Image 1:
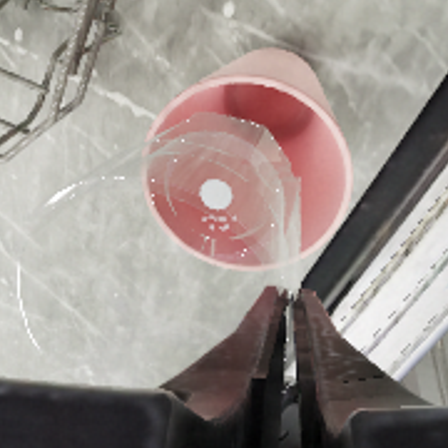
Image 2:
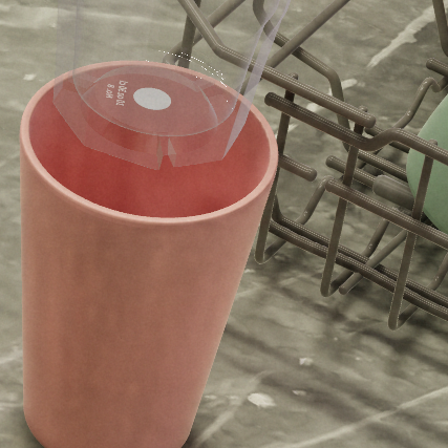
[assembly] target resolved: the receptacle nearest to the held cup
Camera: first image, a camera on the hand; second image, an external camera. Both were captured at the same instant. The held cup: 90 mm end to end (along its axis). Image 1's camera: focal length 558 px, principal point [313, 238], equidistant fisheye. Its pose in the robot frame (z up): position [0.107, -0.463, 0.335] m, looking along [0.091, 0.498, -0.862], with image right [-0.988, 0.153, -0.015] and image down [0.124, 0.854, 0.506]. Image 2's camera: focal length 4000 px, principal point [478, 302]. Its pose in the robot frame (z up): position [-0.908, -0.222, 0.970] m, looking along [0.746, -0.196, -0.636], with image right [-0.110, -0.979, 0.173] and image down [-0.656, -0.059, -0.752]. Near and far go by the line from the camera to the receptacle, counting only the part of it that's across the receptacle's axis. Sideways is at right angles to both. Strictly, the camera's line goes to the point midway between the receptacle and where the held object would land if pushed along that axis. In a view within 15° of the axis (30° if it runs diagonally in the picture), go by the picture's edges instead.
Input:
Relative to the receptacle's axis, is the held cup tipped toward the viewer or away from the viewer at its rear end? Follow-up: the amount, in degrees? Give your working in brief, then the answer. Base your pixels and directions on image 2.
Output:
If it were straight, the held cup would be seen about 52° from end-on
It's seen about 56° from end-on
Its rear end leans 56 - 52 = 4° away from the viewer, so its leading end points toward the viewer
Answer: Away, 4°
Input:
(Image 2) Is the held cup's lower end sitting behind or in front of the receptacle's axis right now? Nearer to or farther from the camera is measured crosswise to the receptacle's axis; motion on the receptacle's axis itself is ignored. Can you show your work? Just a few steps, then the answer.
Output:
Image 2: leading end at [149, 113], receptacle at [150, 139]
Image 1: leading end at [219, 188], receptacle at [244, 181]
Let g be the gap along the axis, d the offset away from image 2's camera, and s the offset to the right in image 2
s ≈ -1.6 mm
In image 2 it looks 8.5 mm out along the axis: 0.79 g + 0.62 d = 8.5
In image 1 it looks -8.7 mm across the axis (right is positive): -0.94 d - 0.33 s = -8.7
Solving: g = 3.1 mm, d = 9.8 mm
Answer: Behind
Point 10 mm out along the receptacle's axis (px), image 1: [241, 191]
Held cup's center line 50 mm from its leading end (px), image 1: [184, 248]
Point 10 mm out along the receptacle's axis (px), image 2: [153, 116]
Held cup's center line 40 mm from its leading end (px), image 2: [168, 16]
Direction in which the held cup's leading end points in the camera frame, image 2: [-0.21, 0.79, 0.58]
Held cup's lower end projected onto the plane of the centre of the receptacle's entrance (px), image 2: [148, 121]
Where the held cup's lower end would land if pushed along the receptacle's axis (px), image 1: [220, 185]
